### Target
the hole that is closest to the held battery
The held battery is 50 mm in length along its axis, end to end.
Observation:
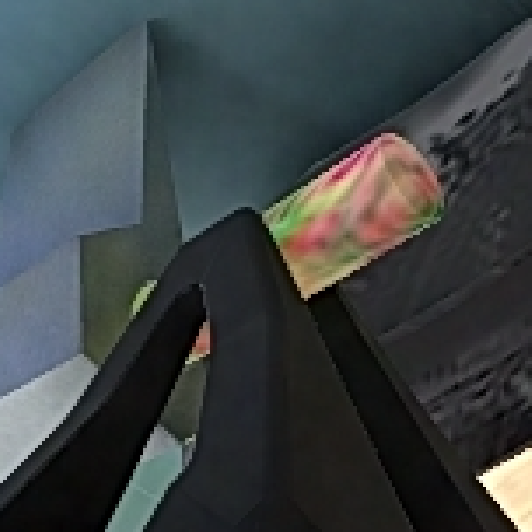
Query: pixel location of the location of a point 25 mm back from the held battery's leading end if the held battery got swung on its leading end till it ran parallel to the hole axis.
(276, 261)

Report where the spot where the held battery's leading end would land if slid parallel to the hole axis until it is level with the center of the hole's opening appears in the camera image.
(154, 332)

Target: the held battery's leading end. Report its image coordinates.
(161, 329)

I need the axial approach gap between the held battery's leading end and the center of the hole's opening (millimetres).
1.6

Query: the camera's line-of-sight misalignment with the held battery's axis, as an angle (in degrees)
53

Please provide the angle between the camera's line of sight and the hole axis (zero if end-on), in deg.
50

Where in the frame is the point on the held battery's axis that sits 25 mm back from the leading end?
(280, 259)

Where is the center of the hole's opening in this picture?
(170, 324)

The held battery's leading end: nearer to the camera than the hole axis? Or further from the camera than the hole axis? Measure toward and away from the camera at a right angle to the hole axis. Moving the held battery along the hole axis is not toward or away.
Nearer

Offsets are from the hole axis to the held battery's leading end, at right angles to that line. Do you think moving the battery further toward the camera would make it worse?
Yes

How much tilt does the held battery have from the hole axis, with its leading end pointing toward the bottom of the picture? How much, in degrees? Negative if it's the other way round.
0

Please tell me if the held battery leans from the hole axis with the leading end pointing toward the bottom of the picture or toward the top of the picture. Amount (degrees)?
0°

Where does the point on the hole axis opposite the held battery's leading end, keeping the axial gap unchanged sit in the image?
(177, 321)

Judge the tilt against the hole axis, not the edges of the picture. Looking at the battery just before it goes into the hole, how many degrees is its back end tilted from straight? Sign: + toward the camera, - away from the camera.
-3°

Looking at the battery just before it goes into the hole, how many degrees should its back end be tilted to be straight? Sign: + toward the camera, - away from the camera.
+3°
